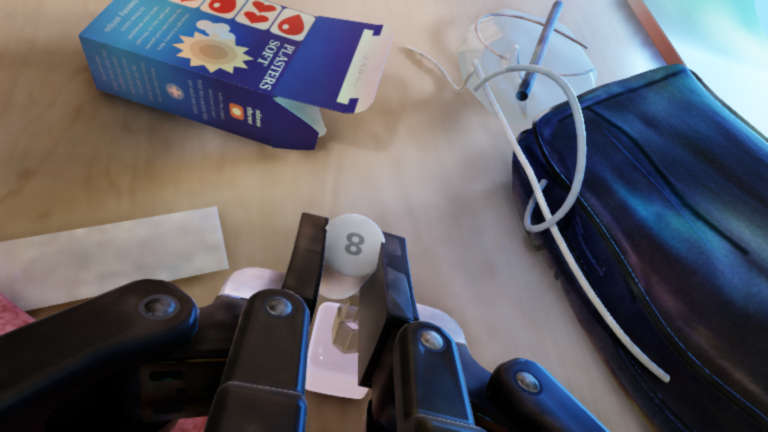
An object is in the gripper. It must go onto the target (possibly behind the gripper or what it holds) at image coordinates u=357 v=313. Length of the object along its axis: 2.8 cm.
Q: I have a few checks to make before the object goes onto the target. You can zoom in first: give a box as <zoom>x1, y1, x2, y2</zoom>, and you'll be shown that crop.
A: <zoom>210, 150, 430, 370</zoom>
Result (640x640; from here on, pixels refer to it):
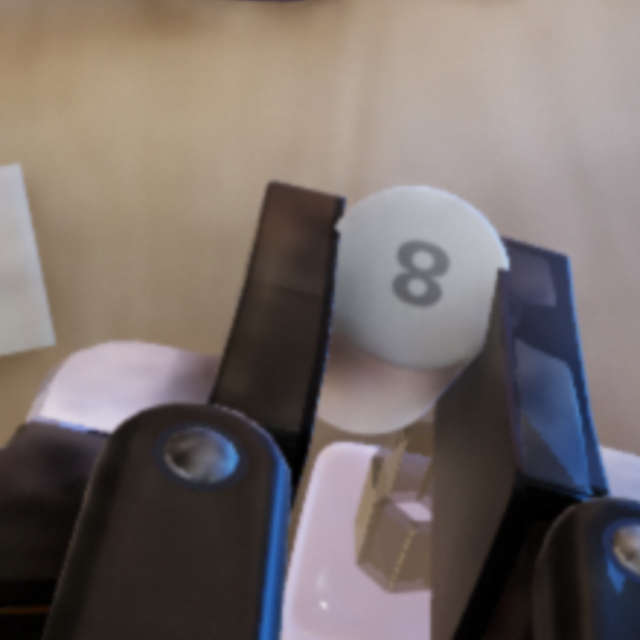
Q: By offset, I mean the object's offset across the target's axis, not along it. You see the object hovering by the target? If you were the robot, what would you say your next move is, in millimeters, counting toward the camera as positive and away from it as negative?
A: +7.5 mm
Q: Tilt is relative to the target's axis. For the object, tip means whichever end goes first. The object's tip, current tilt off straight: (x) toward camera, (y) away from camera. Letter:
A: y
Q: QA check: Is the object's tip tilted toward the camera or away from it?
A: The tip is tilted 8° away from the camera.
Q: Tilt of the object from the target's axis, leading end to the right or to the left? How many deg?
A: 7° left
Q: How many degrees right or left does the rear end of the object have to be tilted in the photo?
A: 7° left.
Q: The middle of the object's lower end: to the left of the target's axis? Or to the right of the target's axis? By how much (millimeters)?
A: 10.3 mm left
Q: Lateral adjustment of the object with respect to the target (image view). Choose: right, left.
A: Right
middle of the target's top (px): (430, 476)
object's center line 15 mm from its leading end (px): (393, 313)
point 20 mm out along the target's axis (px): (456, 407)
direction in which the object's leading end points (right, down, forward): [-0.26, 0.36, 0.90]
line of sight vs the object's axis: 17°
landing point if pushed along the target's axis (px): (359, 391)
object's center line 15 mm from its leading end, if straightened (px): (381, 287)
